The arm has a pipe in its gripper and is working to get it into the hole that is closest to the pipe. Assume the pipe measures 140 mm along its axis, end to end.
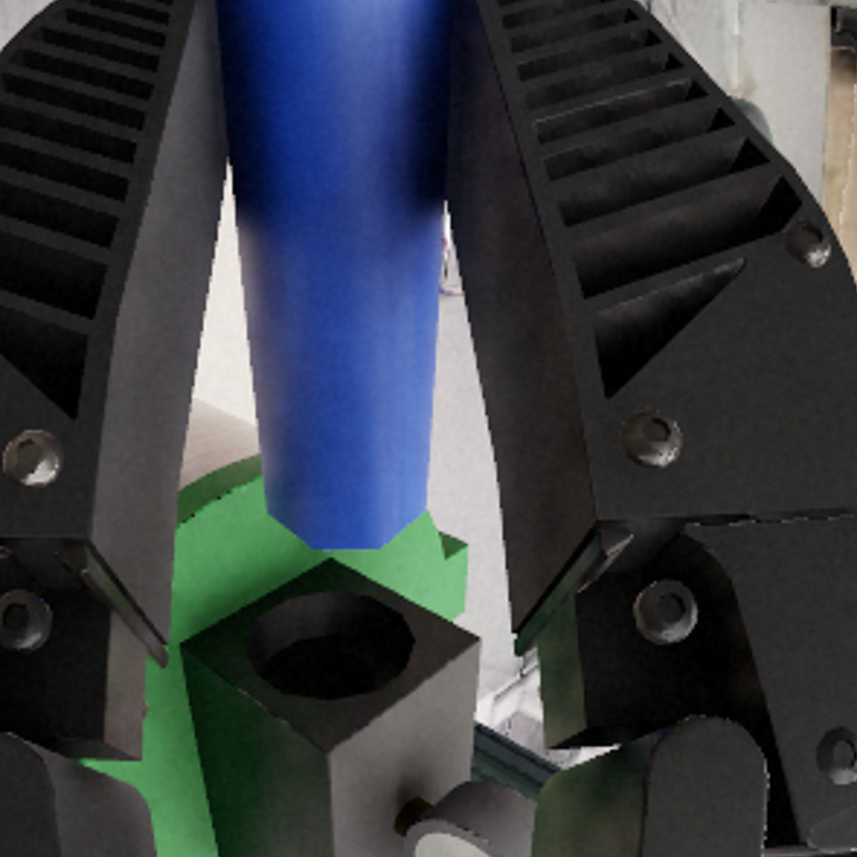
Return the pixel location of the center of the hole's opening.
(329, 642)
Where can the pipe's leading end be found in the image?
(346, 494)
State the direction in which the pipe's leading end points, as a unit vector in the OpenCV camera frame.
[0.02, 0.75, 0.66]
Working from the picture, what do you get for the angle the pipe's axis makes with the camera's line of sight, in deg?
43 deg
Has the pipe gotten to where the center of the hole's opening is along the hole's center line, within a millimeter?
no
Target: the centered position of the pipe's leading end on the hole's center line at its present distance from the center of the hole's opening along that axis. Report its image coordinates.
(322, 456)
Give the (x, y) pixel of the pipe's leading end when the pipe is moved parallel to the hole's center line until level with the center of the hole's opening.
(350, 686)
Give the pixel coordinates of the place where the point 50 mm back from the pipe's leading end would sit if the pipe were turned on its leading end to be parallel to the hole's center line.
(338, 138)
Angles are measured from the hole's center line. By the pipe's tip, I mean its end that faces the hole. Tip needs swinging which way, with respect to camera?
Toward the camera.
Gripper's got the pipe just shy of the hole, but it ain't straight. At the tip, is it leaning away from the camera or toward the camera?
Away
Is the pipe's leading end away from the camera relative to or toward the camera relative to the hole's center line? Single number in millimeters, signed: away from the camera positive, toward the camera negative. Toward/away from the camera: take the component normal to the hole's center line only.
-11.6
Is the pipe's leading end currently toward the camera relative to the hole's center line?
yes
